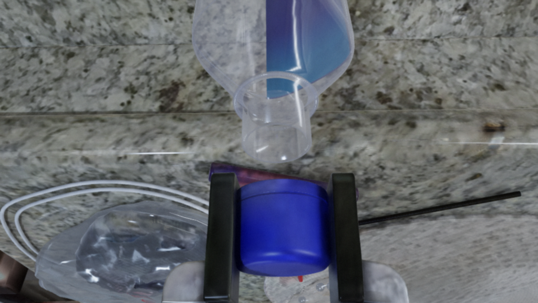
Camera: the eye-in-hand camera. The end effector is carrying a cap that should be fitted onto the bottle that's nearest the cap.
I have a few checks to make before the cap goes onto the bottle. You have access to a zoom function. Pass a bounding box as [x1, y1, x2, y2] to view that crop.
[170, 53, 420, 303]
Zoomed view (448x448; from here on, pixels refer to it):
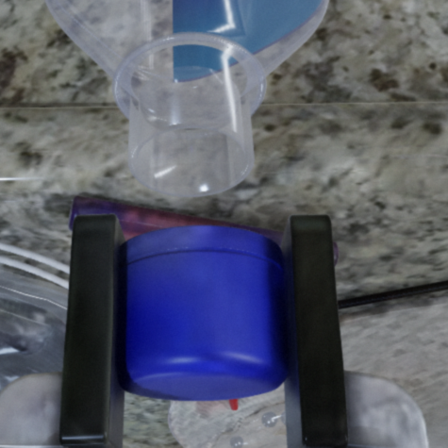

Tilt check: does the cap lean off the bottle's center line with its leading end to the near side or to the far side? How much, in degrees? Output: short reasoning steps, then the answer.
If it were straight, the cap would be seen about 61° from end-on
It's seen about 70° from end-on
Its rear end leans 70 - 61 = 9° to the far side, so its leading end points to the near side
Answer: Near side, 9°

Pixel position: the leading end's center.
[197, 257]

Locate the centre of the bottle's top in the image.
[191, 162]

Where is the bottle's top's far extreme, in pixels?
[192, 198]

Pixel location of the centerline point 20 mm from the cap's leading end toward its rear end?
[200, 368]

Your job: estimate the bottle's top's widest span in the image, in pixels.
127 px

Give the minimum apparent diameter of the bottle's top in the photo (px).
75 px

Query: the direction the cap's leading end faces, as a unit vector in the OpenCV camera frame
[-0.01, -0.89, 0.45]

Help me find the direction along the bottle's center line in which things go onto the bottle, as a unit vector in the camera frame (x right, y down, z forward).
[-0.01, -0.81, 0.58]

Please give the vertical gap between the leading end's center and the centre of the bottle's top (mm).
21.1 mm

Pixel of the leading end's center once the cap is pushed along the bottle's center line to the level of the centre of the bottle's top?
[195, 164]
